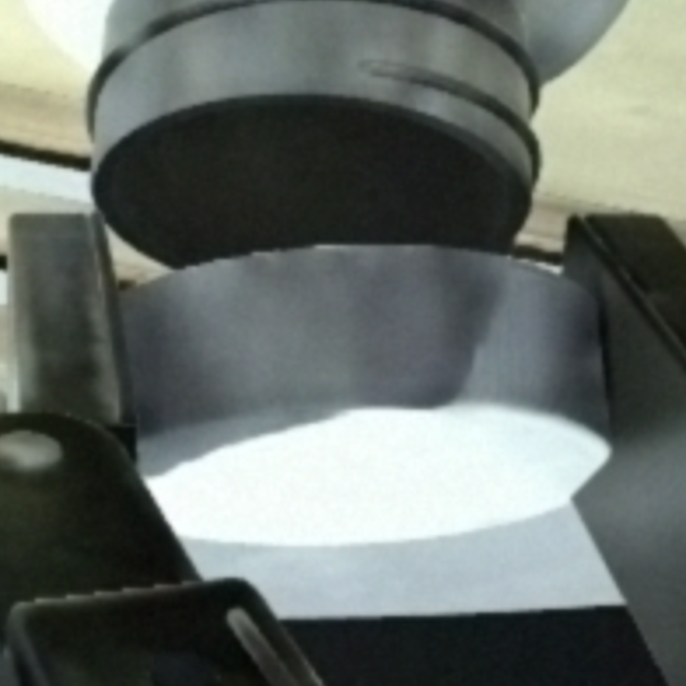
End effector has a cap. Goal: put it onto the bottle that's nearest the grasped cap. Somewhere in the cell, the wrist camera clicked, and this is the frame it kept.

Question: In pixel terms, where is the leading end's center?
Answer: (332, 337)
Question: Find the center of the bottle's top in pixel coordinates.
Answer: (307, 204)
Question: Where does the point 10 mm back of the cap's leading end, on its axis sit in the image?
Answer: (342, 465)
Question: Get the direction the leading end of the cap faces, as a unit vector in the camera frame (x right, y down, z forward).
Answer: [0.00, -0.90, 0.44]
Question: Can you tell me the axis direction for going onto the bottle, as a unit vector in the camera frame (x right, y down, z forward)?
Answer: [0.11, -0.85, 0.52]
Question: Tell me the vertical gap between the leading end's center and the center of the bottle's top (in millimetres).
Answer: 11.6 mm
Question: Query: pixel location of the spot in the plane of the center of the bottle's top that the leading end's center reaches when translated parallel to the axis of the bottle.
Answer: (336, 204)
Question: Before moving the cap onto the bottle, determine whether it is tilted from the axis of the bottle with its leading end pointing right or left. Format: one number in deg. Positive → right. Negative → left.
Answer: -6
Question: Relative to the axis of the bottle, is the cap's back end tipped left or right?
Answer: right
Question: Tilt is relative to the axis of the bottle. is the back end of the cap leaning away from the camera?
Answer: yes
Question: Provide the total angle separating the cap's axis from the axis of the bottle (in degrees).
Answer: 8°
